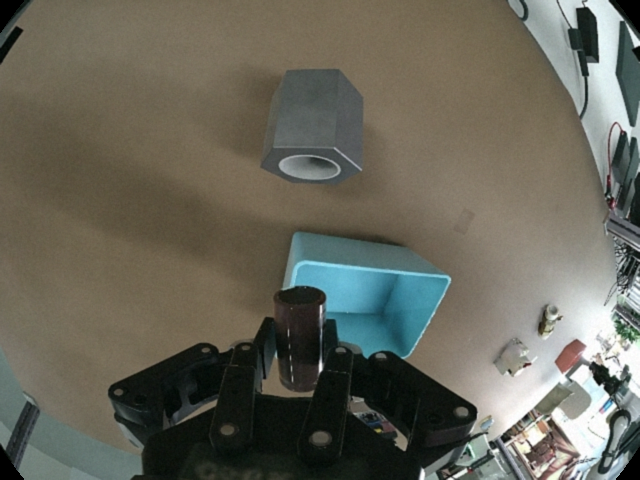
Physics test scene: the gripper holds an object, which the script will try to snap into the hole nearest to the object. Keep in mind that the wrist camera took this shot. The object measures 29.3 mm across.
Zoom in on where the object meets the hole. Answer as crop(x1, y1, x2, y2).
crop(180, 120, 530, 470)
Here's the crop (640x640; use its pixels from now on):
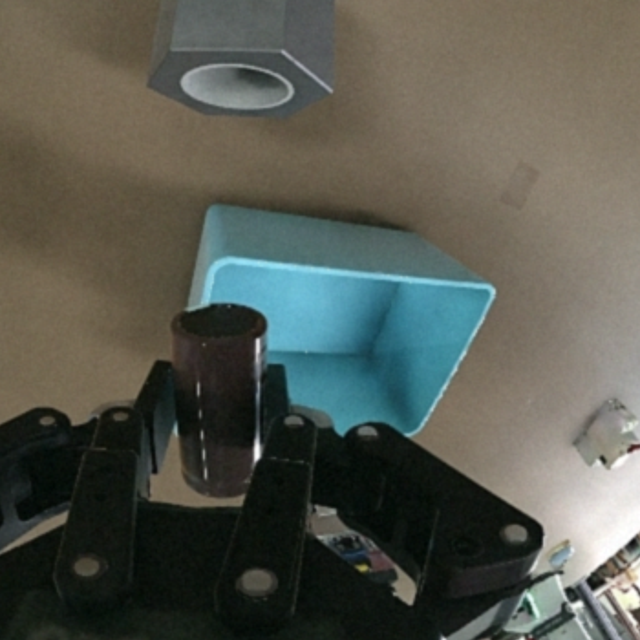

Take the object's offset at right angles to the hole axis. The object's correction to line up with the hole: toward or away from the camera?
Toward

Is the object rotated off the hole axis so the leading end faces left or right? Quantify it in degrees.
5° left

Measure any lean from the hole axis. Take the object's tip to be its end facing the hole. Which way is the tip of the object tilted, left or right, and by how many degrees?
Left, 5 degrees

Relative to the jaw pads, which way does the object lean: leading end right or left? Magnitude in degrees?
1° left

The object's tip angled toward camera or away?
toward
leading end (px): [218, 320]
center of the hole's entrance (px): [237, 88]
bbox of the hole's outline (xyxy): [185, 66, 288, 107]
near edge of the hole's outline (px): [239, 66]
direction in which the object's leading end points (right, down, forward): [0.01, -0.98, -0.22]
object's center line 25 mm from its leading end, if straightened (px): [212, 401]
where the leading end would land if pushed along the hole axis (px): [237, 94]
